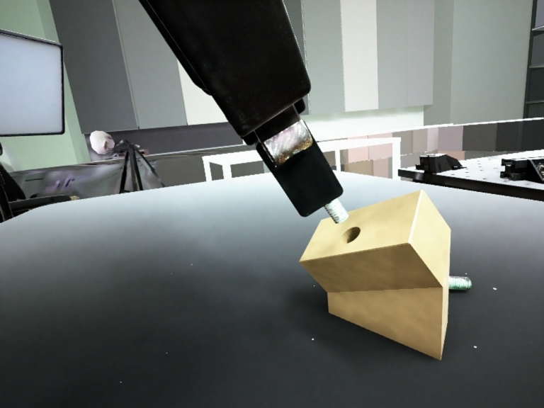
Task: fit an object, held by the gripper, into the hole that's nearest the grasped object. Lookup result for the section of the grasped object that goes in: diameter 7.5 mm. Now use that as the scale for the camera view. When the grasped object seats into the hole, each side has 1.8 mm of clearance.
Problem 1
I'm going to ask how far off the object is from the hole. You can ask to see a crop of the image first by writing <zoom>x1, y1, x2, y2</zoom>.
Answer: <zoom>290, 170, 390, 270</zoom>
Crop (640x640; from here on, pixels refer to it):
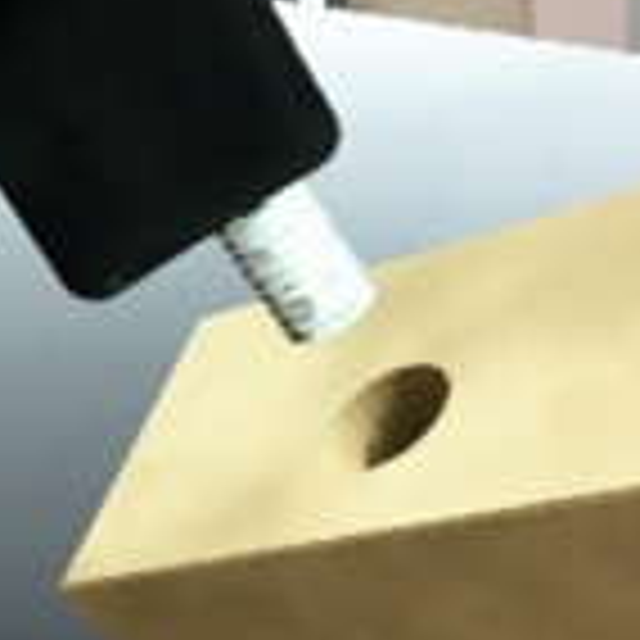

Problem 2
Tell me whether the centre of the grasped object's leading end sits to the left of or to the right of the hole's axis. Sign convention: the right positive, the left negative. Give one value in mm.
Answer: 1.9

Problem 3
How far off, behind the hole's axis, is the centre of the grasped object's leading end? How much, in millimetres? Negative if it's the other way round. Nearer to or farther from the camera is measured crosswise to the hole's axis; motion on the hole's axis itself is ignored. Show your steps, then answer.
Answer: Leading end at (330, 310), hole at (384, 417)
Gap along the axis ≈ 9.6 mm
Pushed straight in, it lands at (403, 400)
Its miss has a component of 2.8 px away from the viewer
Scale that way ≈ 6.85 px/mm
Offset = 2.8 / 6.85 = 0.4 mm
Answer: 0.4

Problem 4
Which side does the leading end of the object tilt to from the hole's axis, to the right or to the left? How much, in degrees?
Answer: left, 4°

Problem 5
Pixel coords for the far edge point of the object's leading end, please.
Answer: (316, 294)

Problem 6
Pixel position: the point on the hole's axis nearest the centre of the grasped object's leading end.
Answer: (311, 328)
